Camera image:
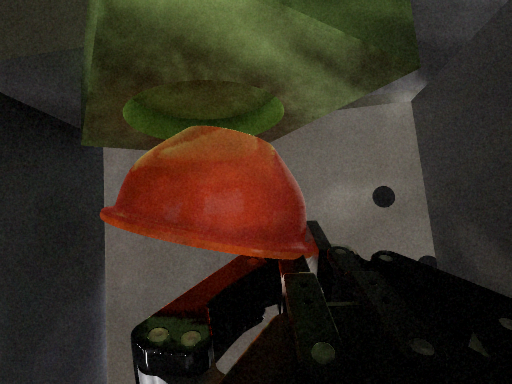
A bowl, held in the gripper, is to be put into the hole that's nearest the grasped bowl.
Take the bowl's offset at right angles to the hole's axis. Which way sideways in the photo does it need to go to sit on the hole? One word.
left
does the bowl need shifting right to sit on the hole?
no
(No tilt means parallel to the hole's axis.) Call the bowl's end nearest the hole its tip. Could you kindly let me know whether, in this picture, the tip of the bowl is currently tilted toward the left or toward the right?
The tip is tilted toward the right.
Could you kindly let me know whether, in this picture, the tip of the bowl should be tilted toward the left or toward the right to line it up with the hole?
The tip should be tilted toward the left.
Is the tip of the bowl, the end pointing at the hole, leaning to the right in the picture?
Yes
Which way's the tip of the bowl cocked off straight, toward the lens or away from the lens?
Toward
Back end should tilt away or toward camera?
toward
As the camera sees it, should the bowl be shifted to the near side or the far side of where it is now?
the near side
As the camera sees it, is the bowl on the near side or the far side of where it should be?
the far side
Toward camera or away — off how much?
8.6 mm away from the camera.
